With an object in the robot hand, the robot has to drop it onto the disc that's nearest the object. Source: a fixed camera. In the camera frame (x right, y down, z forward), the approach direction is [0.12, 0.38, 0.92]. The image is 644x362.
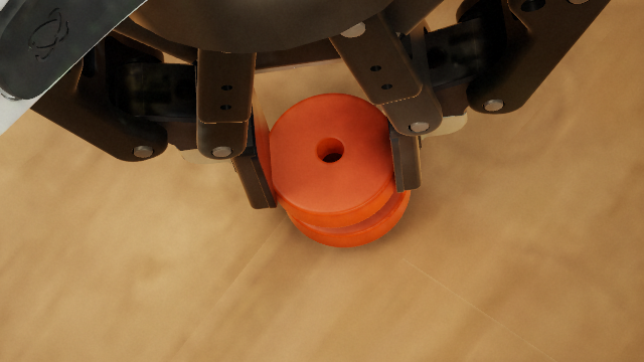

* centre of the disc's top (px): (342, 174)
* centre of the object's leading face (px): (334, 167)
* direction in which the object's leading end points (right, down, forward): [0.11, 0.40, 0.91]
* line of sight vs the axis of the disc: 23 deg
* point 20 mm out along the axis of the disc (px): (334, 145)
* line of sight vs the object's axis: 25 deg
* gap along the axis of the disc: 2 mm
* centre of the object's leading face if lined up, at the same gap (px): (341, 171)
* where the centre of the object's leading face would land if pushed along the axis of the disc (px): (335, 171)
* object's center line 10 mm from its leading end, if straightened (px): (330, 153)
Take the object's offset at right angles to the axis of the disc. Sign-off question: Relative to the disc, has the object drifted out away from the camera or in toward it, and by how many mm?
Out away from the camera, 2 mm
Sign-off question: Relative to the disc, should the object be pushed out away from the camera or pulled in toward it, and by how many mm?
In toward the camera, 2 mm
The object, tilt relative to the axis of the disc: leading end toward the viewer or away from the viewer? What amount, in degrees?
1 deg toward
